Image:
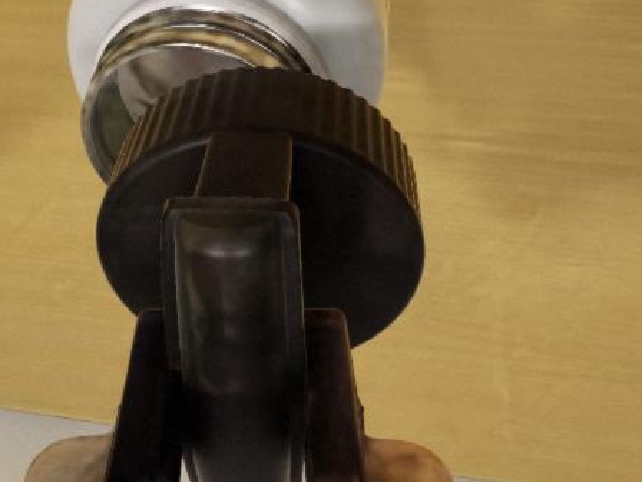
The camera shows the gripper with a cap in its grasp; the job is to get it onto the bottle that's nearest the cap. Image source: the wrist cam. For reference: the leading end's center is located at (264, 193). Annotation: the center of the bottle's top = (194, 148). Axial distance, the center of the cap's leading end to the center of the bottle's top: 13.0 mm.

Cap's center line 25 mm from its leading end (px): (256, 272)
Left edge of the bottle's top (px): (78, 112)
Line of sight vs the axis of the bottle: 39 degrees
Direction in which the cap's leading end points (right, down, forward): [0.10, -0.65, 0.76]
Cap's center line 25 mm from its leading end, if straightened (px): (245, 272)
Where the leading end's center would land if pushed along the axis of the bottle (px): (272, 159)
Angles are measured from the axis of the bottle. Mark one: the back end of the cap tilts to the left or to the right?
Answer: right
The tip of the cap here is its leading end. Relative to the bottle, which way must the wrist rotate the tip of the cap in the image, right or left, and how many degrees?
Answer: Right, 5 degrees
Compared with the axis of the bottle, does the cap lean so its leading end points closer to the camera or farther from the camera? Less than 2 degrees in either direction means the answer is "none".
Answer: none
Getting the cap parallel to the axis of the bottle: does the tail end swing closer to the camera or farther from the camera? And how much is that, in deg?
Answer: 2 degrees farther
